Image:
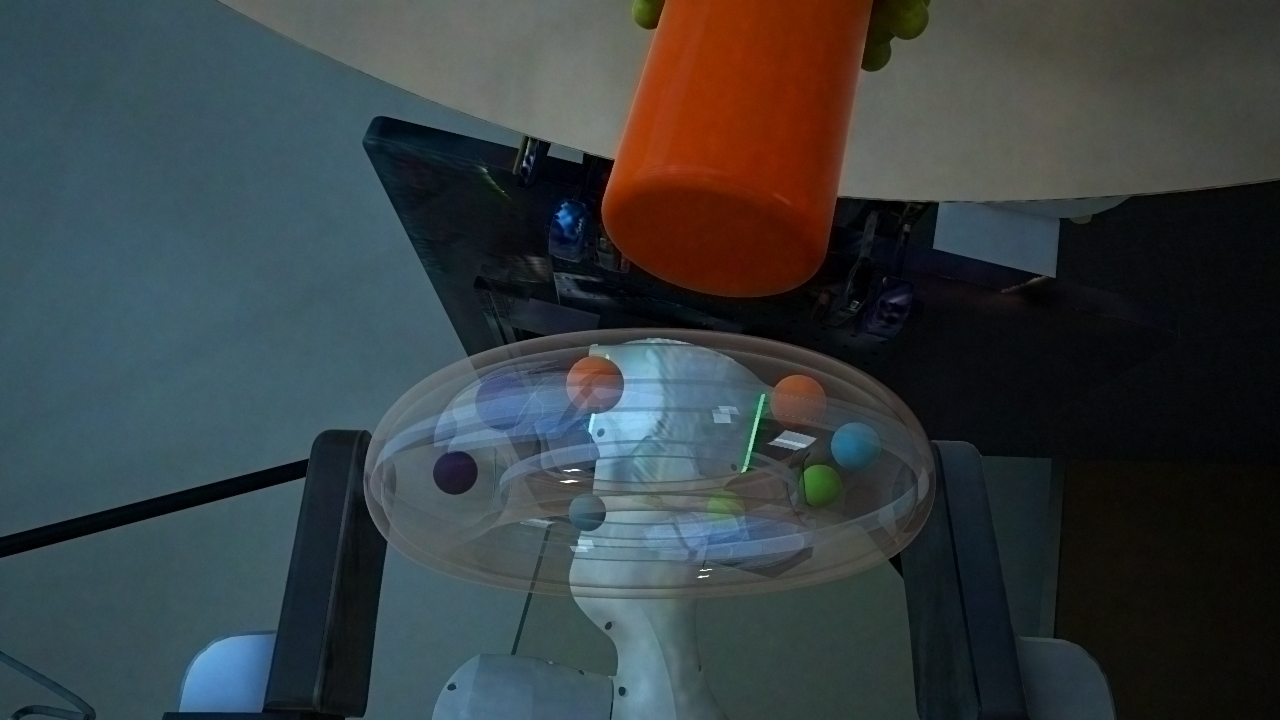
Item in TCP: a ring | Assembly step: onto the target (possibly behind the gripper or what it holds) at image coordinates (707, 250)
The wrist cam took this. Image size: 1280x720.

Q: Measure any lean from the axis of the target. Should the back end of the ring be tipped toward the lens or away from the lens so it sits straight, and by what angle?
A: Away from the lens, 5°
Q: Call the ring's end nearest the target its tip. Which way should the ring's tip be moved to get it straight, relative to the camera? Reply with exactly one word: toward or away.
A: toward
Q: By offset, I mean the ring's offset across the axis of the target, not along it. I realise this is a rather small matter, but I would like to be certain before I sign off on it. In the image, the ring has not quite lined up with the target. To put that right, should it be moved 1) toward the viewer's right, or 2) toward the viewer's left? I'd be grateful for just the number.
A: 1
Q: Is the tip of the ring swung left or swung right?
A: It's swung left.
